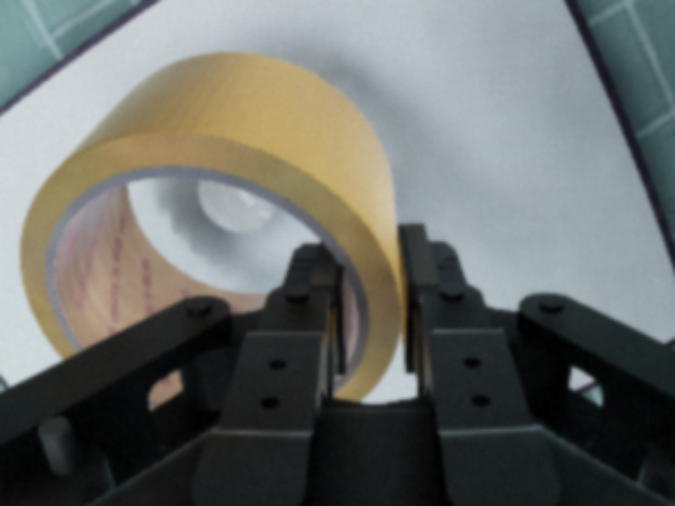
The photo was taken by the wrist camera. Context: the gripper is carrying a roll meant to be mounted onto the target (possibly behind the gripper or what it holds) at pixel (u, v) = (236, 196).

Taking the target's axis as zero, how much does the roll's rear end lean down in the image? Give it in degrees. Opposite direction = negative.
11
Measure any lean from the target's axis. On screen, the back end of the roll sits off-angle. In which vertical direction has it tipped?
Down
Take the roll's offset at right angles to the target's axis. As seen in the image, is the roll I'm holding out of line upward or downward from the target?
upward
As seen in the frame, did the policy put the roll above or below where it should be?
Above
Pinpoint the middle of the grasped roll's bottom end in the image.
[240, 199]
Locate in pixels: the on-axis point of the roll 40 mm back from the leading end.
[213, 277]
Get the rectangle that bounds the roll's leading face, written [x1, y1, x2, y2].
[98, 50, 394, 315]
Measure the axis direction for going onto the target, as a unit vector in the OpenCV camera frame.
[0.00, -0.28, 0.96]
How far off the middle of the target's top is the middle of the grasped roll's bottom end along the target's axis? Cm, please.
1.8 cm
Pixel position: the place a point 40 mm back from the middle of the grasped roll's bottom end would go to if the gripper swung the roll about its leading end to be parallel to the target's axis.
[208, 251]
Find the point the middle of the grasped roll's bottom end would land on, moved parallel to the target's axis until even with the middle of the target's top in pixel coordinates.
[252, 181]
